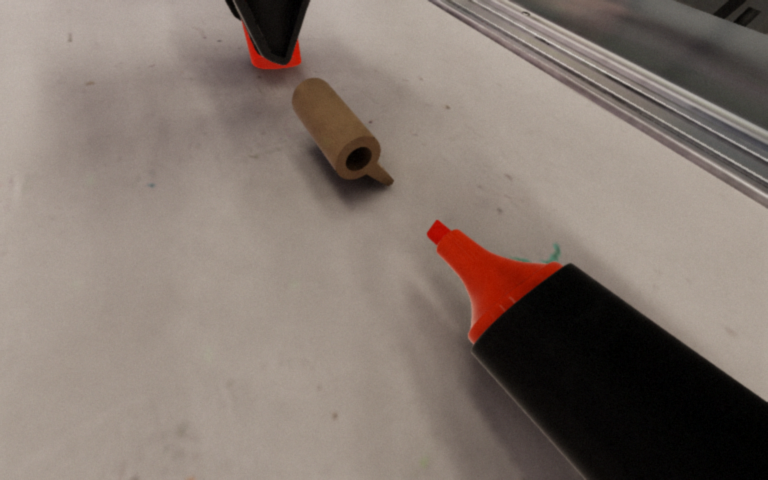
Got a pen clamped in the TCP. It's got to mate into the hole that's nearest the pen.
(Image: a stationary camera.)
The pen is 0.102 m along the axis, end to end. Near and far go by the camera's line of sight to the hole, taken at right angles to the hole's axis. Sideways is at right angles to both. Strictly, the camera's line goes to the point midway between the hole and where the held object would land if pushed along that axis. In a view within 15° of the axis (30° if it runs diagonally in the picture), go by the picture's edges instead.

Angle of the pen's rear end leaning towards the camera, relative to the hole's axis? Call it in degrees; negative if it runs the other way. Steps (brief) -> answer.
If it were straight, the pen would be seen about 70° from end-on
It's seen about 60° from end-on
Its rear end leans 70 - 60 = 10° closer to the camera, so its leading end points farther from the camera
So: 10
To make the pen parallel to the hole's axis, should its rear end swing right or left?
left
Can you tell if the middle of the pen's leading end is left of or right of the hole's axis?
right
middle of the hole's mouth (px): [359, 159]
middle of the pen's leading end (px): [430, 225]
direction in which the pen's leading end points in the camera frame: [-0.54, -0.60, 0.58]
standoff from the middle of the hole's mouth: 32.5 mm
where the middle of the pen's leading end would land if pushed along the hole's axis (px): [368, 150]
